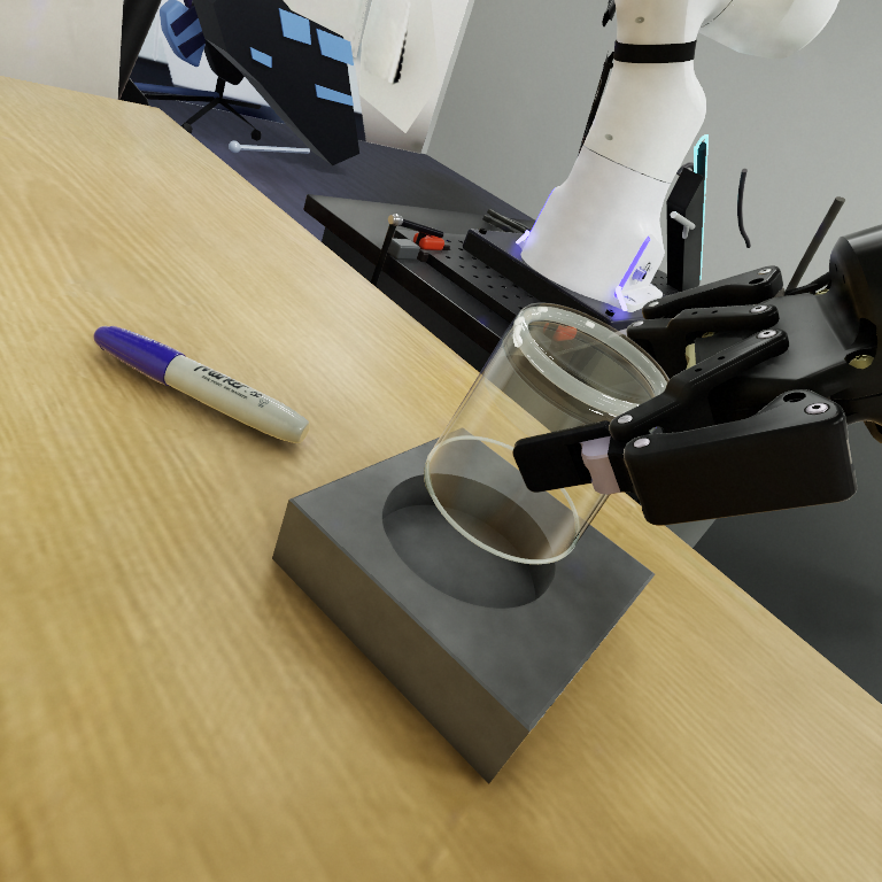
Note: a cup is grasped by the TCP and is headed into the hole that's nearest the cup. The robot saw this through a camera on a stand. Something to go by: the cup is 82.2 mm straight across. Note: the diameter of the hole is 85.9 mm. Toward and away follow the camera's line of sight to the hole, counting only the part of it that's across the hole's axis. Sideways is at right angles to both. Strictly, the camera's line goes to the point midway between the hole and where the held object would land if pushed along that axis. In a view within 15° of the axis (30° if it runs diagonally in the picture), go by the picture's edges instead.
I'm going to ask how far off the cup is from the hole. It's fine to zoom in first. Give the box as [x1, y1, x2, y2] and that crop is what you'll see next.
[320, 290, 740, 710]
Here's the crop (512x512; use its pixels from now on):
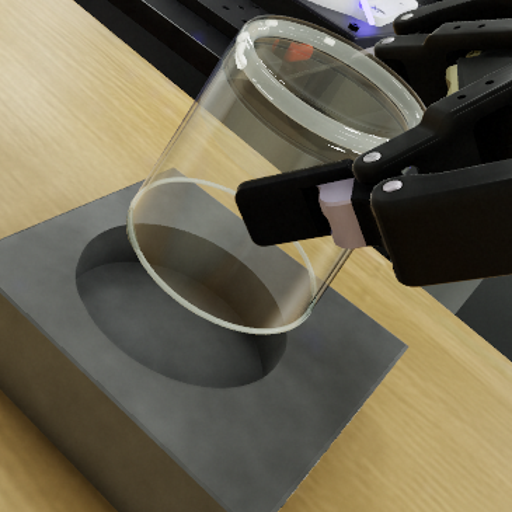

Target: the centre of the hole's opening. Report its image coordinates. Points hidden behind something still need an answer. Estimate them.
(183, 297)

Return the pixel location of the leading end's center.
(222, 252)

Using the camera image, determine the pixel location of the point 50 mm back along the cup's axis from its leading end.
(283, 158)

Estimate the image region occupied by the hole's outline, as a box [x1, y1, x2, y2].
[75, 223, 287, 388]

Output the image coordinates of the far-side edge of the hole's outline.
(213, 242)

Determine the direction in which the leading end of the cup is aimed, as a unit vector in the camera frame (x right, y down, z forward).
[-0.39, 0.73, 0.57]

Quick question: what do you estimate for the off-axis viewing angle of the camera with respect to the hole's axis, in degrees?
51.6°

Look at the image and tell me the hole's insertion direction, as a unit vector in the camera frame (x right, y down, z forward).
[-0.34, 0.78, 0.53]

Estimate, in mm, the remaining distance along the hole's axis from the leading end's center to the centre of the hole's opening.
14 mm

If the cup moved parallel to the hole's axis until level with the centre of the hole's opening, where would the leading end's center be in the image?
(208, 278)

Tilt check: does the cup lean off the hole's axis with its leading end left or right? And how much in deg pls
left, 4.1°

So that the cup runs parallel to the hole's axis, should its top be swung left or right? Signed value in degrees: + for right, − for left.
-4.1

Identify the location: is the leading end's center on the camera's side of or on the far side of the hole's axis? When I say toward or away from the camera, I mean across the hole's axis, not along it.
far side

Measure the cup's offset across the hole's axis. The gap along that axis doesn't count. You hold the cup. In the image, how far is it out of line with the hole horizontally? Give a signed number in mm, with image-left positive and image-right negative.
-5 mm

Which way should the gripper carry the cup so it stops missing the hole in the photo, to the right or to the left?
It should carry it to the left.

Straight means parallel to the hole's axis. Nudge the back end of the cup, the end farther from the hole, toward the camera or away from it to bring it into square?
Away from it

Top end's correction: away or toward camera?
away
